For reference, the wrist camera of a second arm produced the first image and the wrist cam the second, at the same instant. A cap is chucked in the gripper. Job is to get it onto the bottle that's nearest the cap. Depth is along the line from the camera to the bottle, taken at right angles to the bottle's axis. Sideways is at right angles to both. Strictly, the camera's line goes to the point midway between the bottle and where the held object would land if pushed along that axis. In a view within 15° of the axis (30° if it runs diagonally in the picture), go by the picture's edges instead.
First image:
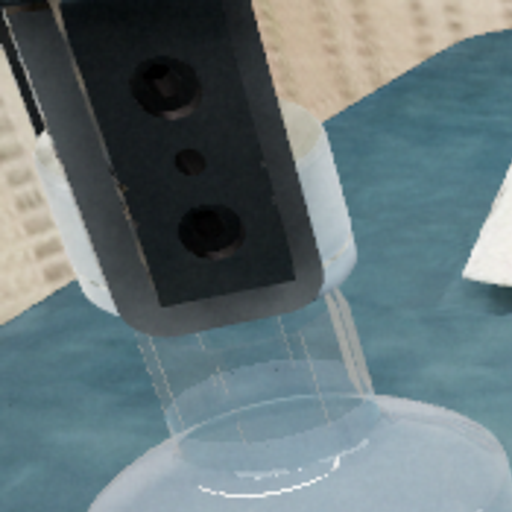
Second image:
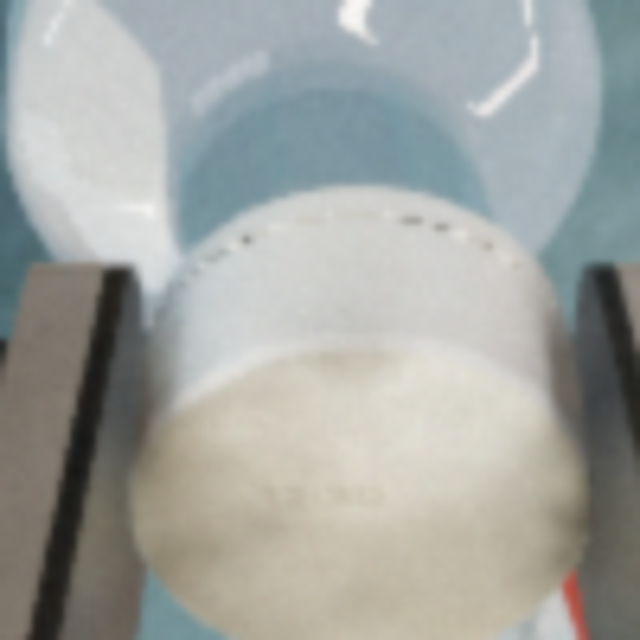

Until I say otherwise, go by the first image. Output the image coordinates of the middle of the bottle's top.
(239, 310)

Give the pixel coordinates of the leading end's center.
(223, 267)

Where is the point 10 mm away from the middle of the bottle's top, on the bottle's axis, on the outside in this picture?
(214, 236)

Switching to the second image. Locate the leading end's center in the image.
(358, 358)

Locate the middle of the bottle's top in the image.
(345, 312)

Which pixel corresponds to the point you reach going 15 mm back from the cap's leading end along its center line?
(360, 501)

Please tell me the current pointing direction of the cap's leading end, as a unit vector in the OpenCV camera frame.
[-0.01, -0.66, 0.75]

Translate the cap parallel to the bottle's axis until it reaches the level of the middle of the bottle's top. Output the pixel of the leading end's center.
(349, 310)

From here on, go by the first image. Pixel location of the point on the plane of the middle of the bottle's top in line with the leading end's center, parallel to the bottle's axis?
(237, 310)

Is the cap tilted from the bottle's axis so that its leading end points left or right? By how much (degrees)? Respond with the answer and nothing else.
Left, 2°

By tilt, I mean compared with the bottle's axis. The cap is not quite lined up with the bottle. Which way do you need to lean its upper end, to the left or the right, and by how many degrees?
To the left, 2°

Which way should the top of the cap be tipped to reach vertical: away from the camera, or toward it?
away

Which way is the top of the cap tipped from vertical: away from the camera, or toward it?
toward

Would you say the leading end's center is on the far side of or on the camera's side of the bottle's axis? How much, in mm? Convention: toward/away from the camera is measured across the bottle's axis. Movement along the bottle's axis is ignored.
Far side, 0.3 mm
